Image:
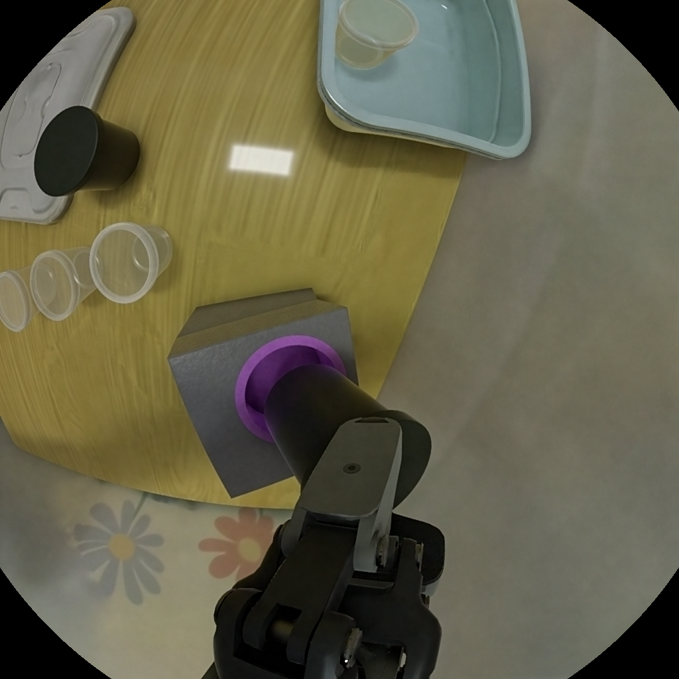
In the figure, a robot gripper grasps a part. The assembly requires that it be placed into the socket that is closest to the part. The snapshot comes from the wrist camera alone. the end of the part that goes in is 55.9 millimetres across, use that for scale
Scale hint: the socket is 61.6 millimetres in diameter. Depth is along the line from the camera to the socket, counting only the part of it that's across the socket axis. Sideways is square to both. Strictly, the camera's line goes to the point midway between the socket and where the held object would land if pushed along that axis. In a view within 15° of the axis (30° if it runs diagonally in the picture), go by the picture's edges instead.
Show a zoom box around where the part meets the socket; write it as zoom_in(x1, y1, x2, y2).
zoom_in(200, 320, 380, 500)
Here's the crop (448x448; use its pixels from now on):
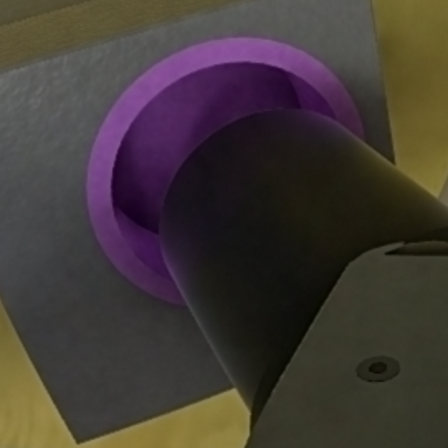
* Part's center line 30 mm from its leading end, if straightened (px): (316, 269)
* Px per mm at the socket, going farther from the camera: 3.5
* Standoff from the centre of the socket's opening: 7 mm
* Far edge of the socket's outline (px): (298, 259)
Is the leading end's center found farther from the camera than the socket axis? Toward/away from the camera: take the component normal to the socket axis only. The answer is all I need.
Yes
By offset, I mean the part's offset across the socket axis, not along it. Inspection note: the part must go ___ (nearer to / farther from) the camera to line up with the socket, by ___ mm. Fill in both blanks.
Nearer to, 8 mm
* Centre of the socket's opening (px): (234, 182)
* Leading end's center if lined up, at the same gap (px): (243, 193)
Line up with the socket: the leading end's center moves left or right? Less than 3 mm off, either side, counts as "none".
none
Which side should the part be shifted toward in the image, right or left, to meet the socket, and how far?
Left, 2 mm
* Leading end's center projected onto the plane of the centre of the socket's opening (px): (257, 199)
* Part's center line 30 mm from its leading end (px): (322, 275)
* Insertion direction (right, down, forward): [-0.44, -0.22, 0.87]
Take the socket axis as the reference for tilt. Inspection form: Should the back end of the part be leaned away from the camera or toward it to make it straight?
The back end should be leaned 5° toward the camera.
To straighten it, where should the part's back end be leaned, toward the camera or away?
It should be leaned toward the camera.
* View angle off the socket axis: 29 degrees
